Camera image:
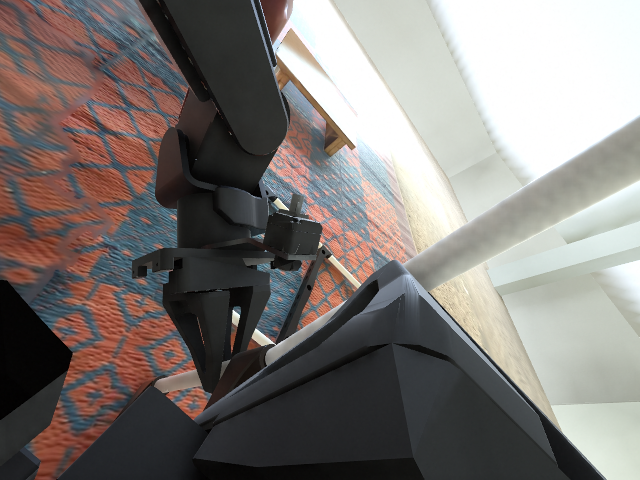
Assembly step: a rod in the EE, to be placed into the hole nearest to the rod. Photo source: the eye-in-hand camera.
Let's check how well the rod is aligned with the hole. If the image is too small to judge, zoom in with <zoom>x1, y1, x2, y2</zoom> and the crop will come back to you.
<zoom>220, 300, 320, 400</zoom>
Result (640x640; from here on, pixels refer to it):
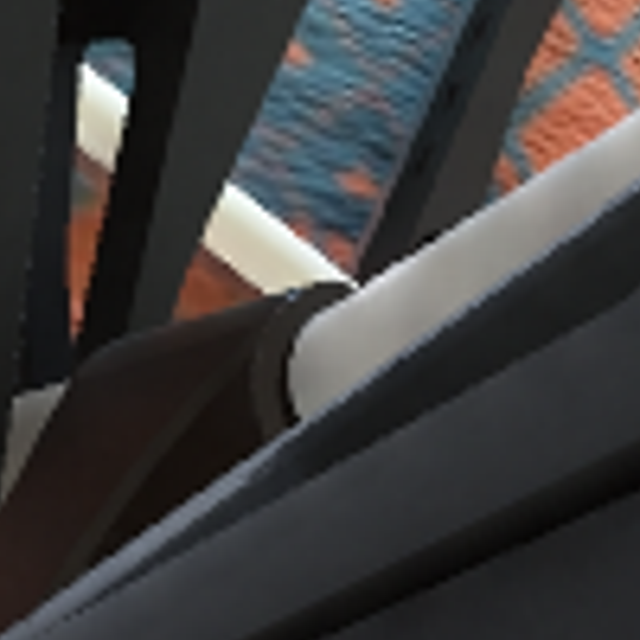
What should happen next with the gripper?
Swing the rod's back end 9 deg toward the bottom of the picture and 7 deg to the far side, pivoting on its leading end. Then slide it straight in.
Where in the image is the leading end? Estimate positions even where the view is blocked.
(351, 378)
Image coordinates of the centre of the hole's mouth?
(334, 384)
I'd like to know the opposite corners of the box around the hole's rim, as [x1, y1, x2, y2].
[278, 310, 388, 462]
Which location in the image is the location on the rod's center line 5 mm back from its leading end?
(377, 363)
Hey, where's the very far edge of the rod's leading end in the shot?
(407, 363)
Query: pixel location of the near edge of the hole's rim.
(278, 398)
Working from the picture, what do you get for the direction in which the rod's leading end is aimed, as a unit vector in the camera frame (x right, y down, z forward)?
[-0.61, 0.56, 0.56]
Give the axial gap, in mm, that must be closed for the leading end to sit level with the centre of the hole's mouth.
2.8 mm
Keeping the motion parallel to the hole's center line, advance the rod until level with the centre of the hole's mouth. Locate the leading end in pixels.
(333, 383)
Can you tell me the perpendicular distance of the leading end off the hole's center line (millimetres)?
0.2 mm
